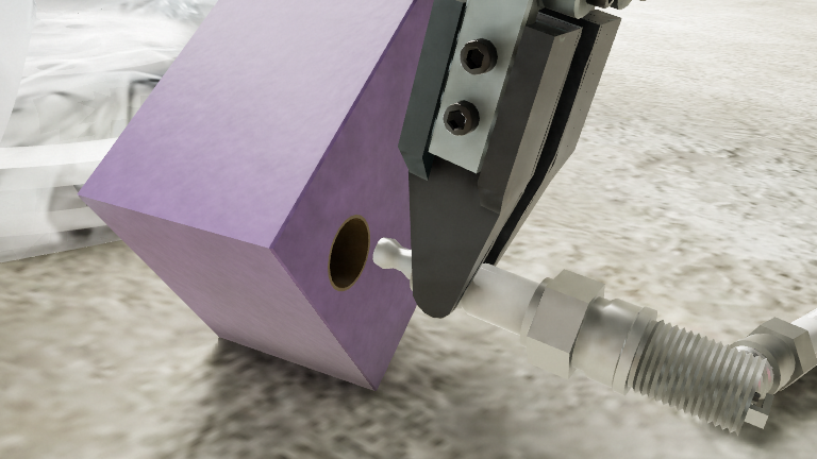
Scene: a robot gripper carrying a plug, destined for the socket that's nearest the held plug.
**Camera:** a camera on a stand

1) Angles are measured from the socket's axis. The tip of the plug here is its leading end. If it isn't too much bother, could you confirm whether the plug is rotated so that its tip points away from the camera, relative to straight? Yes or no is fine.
No

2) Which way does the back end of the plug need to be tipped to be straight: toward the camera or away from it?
The back end needs to be tipped toward the camera.

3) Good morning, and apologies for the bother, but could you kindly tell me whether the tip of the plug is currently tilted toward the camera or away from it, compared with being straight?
Toward

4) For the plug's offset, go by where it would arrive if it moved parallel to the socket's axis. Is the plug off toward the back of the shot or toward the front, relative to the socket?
Toward the front

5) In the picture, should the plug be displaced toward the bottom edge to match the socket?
Yes

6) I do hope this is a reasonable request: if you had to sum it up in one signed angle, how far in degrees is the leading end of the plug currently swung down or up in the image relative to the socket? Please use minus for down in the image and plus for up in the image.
+6°

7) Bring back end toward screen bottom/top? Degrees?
Toward screen top, 6°
